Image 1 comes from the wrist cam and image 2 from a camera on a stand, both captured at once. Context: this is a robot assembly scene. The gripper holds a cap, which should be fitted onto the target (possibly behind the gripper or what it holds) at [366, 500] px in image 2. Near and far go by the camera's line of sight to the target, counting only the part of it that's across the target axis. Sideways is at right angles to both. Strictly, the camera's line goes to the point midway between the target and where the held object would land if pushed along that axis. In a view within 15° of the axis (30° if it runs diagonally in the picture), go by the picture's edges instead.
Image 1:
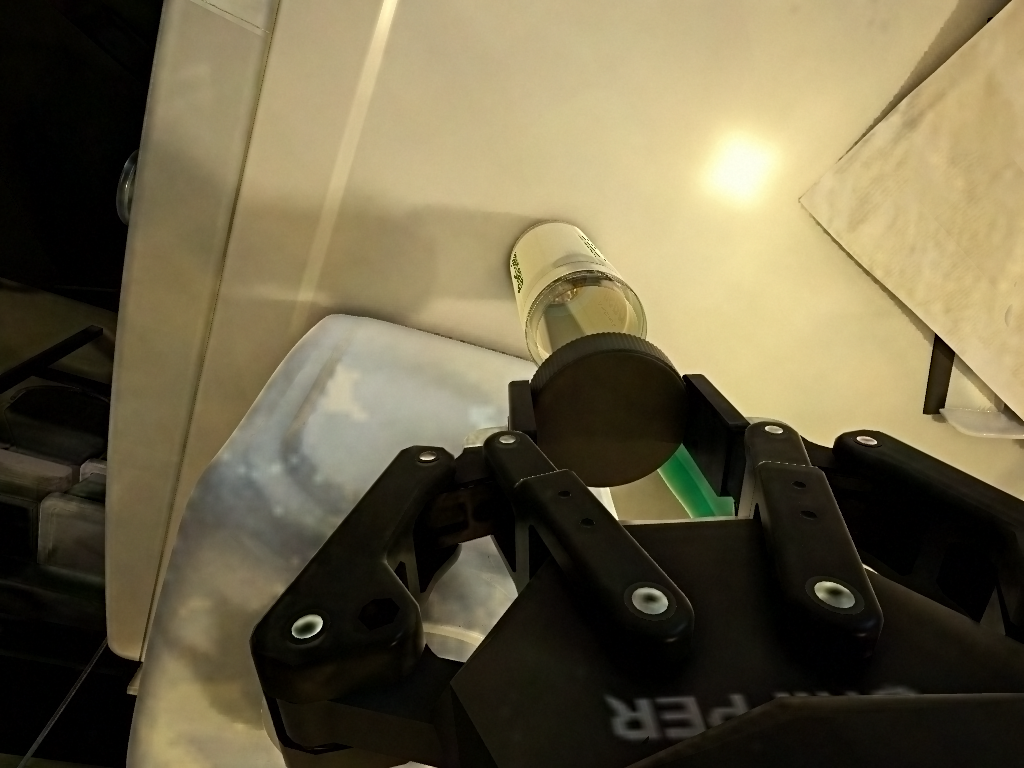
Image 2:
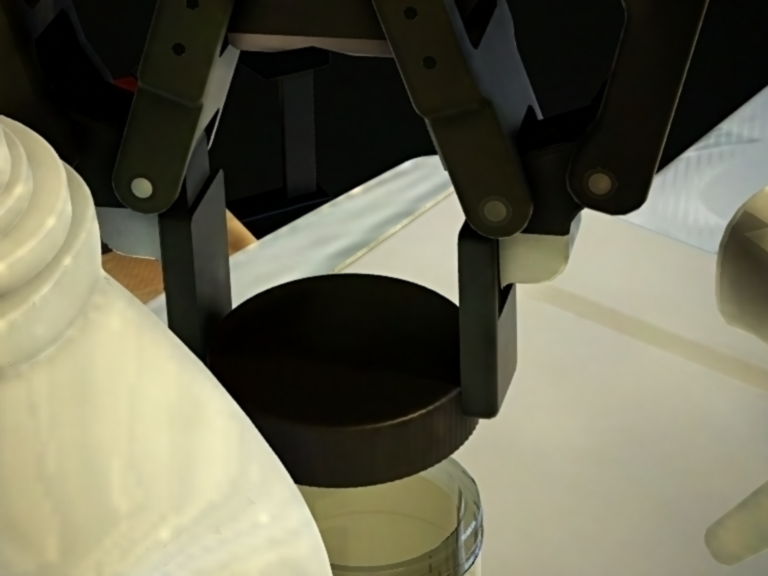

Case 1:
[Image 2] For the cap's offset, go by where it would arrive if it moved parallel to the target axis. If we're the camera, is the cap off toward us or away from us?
toward us
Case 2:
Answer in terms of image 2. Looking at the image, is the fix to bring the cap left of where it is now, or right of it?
The fix is to bring it right.
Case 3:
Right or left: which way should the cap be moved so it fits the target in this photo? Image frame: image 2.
right
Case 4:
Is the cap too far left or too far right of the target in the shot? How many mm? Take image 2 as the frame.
Left, 3.4 mm
